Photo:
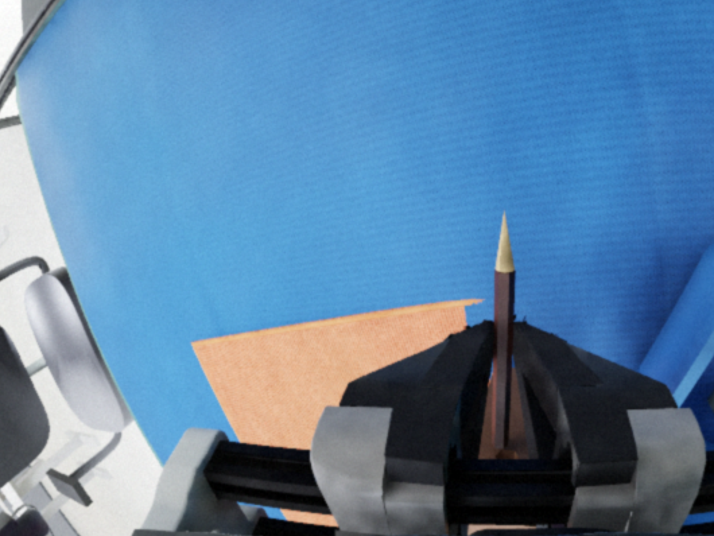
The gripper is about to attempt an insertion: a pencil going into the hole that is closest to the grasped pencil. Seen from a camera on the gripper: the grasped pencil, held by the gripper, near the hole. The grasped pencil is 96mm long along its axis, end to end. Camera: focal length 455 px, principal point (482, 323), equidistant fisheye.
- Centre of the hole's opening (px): (507, 457)
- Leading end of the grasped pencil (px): (499, 444)
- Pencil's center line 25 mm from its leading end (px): (501, 396)
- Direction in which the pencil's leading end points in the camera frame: [-0.01, 0.89, 0.45]
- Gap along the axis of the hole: 2 mm
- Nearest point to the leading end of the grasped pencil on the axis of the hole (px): (507, 453)
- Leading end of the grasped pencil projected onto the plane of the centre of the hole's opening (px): (499, 448)
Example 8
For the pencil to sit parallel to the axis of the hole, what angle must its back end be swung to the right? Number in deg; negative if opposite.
1
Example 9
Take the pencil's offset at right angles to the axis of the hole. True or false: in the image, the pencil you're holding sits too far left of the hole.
True
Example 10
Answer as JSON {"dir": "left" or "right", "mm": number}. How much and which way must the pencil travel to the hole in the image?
{"dir": "right", "mm": 3}
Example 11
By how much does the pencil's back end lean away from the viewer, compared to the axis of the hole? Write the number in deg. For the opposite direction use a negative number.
-1
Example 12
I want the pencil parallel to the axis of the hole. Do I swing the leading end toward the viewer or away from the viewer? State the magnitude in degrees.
Toward, 1°
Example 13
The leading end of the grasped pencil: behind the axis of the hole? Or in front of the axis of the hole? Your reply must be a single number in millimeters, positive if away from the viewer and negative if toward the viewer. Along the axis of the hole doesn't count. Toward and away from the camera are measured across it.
5
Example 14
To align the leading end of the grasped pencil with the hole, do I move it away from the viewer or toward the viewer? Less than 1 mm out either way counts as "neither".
Toward
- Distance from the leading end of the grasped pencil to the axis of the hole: 6 mm
